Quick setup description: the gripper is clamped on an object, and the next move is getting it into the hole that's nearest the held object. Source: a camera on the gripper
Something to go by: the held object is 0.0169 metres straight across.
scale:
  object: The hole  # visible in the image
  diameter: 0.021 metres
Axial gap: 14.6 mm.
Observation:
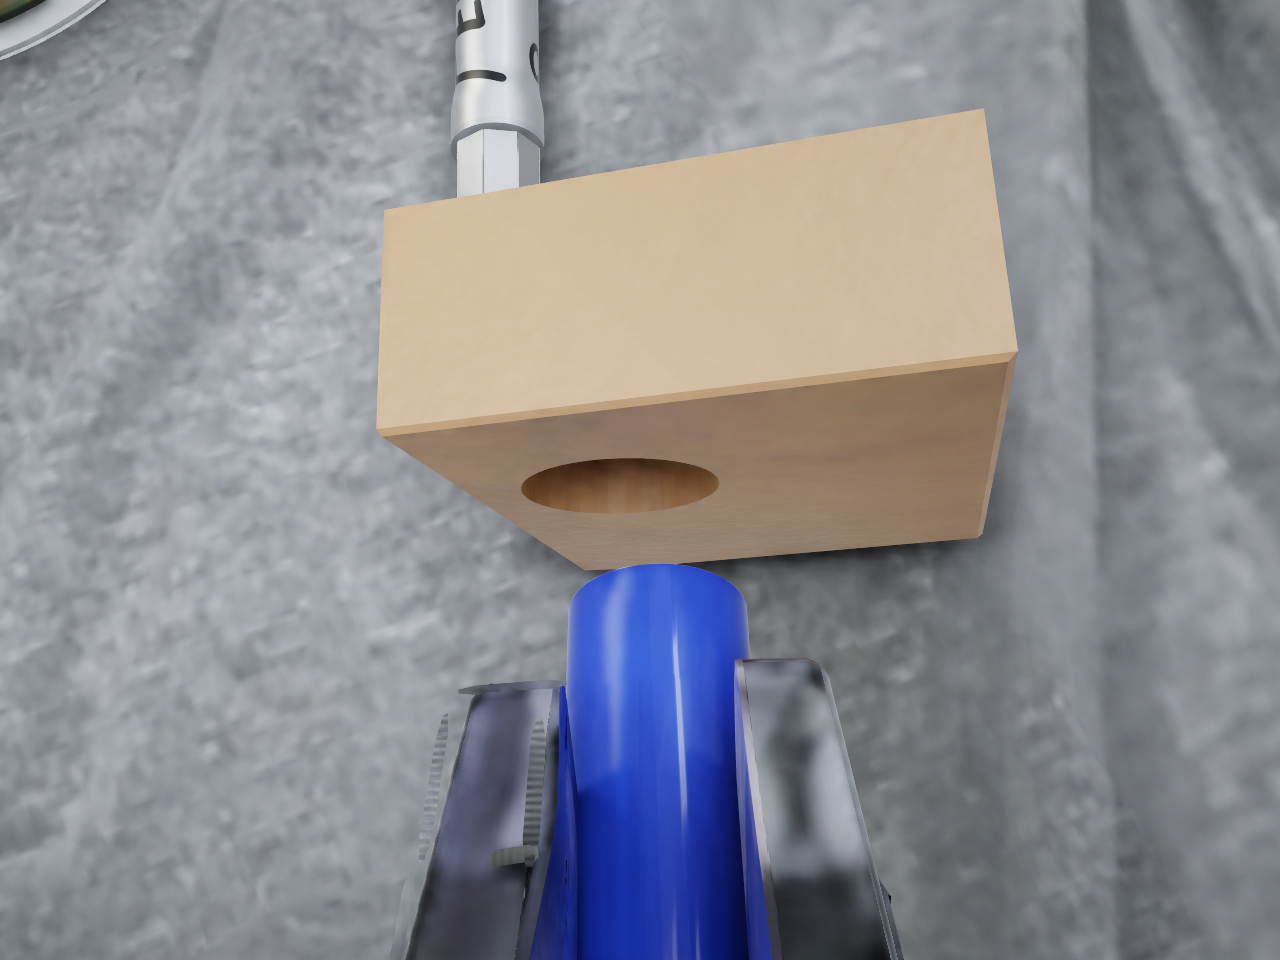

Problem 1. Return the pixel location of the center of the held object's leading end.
[657, 610]
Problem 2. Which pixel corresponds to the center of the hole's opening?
[620, 488]
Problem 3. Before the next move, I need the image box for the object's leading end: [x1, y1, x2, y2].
[568, 561, 746, 652]
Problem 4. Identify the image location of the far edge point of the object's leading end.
[657, 653]
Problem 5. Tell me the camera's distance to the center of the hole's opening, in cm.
11.8 cm
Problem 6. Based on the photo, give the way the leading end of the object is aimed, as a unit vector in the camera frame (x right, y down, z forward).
[-0.01, -0.79, 0.61]
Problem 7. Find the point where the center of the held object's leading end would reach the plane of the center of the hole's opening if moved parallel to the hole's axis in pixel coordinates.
[651, 463]
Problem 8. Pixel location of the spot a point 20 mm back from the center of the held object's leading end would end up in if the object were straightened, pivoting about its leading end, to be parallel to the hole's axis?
[666, 830]
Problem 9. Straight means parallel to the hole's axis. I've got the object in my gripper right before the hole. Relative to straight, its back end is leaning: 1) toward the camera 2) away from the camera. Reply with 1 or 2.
1
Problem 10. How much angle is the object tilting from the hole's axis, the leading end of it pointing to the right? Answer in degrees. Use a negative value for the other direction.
1.3
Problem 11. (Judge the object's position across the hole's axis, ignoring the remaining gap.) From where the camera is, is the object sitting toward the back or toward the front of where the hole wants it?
front
